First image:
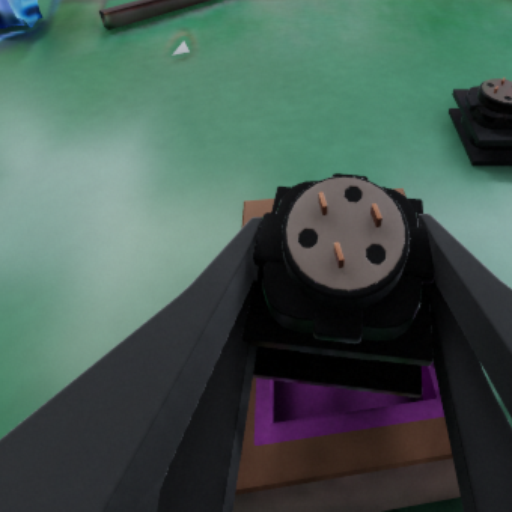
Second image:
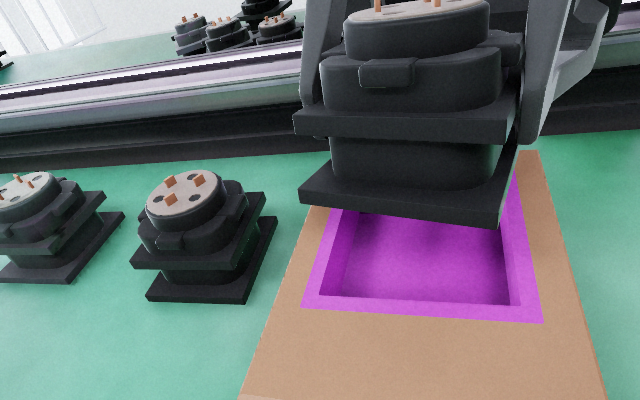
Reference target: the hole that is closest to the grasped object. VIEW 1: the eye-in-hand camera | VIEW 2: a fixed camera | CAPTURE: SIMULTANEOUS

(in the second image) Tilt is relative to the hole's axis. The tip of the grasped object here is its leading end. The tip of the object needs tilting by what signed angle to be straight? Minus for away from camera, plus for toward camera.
-10°
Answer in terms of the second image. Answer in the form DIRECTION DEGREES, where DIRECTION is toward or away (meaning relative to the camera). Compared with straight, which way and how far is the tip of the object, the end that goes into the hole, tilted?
toward 10
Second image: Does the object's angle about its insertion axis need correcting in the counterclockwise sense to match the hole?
Yes.
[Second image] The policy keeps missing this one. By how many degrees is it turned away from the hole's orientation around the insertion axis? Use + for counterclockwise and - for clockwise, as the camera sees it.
-13°
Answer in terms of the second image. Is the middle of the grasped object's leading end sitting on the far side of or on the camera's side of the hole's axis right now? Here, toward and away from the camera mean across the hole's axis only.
Far side
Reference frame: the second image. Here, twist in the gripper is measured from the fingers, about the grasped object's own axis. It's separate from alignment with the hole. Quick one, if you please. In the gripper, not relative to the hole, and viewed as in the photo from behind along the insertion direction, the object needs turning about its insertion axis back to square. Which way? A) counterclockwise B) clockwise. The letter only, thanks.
A
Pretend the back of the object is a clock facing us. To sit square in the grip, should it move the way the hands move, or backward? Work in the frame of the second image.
It should move backward, 7°.
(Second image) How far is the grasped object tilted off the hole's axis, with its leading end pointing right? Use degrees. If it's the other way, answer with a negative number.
-3
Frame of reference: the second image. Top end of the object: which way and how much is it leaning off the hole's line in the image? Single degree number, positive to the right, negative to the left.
3°
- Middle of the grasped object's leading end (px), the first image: x=341, y=290
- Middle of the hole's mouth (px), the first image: x=342, y=317
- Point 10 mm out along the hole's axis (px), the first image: x=344, y=299
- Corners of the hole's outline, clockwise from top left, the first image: x=271, y=255, x=393, y=243, x=437, y=398, x=269, y=423
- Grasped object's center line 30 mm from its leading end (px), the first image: x=344, y=239
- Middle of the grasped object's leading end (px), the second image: x=418, y=169
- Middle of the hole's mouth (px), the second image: x=418, y=228
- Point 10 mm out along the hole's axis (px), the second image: x=415, y=198
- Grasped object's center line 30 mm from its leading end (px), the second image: x=414, y=37
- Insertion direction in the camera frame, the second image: [0.21, 0.77, 0.60]
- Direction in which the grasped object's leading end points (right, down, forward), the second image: [0.14, 0.87, 0.47]
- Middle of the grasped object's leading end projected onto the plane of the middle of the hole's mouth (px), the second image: x=423, y=223
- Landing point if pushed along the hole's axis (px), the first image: x=339, y=323
